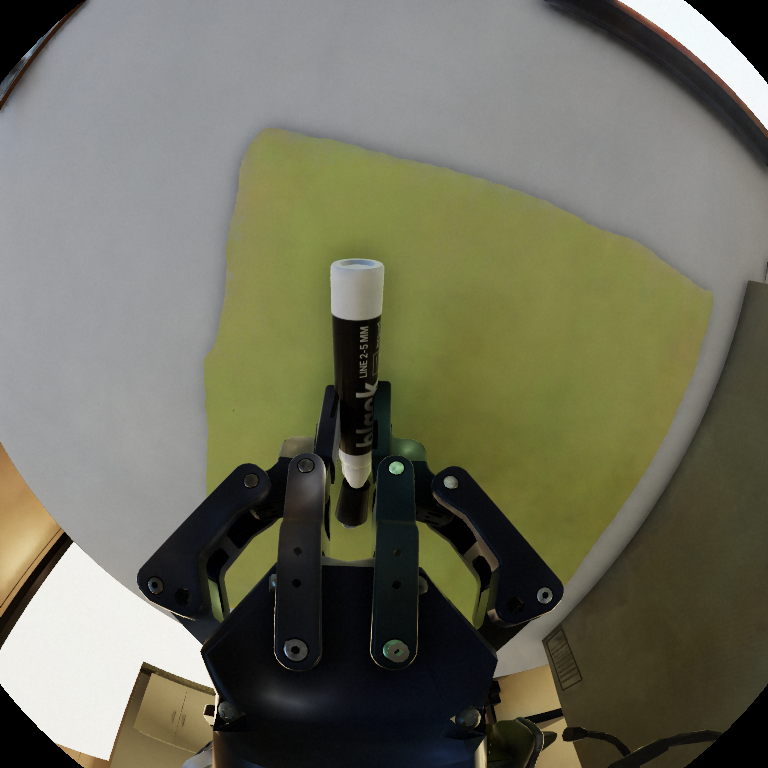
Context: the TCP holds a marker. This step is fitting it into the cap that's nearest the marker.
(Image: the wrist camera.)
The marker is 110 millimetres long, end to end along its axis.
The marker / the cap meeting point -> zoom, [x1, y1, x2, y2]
[290, 400, 430, 540]
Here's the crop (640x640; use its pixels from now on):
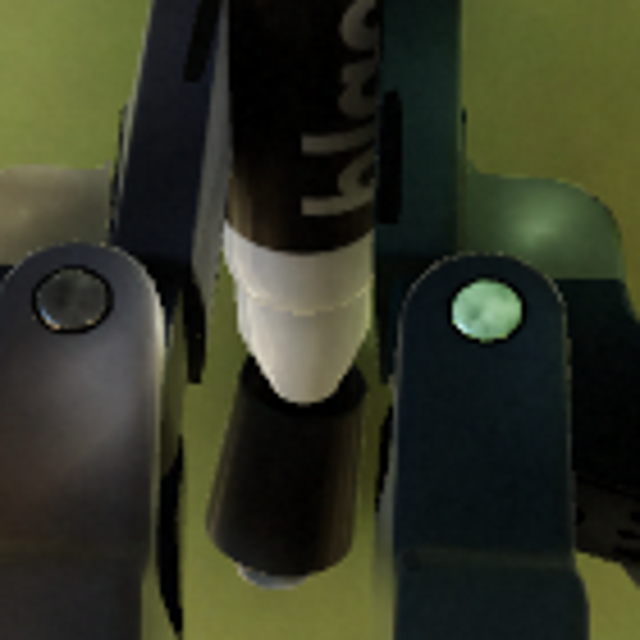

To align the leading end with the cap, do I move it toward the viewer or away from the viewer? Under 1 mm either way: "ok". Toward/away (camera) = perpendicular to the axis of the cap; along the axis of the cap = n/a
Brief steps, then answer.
Leading end at (304, 376), cap at (303, 380)
Gap along the axis ≈ 3.0 mm
Pushed straight in, it lands at (301, 396)
Its miss has a component of 15.9 px toward the viewer
Scale that way ≈ 5.11 px/mm
Offset = 15.9 / 5.11 = 3.1 mm
Answer: Away

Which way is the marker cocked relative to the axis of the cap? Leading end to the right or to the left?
Right

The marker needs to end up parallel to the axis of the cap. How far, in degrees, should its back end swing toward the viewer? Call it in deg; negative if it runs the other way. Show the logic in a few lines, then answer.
If it were straight, the marker would be seen about 54° from end-on
It's seen about 40° from end-on
Its back end leans 54 - 40 = 14° toward the viewer, so its leading end points away from the viewer
Answer: -14
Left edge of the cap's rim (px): (240, 370)
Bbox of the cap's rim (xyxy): [240, 344, 364, 420]
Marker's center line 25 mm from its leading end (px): (303, 219)
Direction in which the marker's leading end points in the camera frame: [-0.05, 0.84, 0.54]
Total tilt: 15 degrees
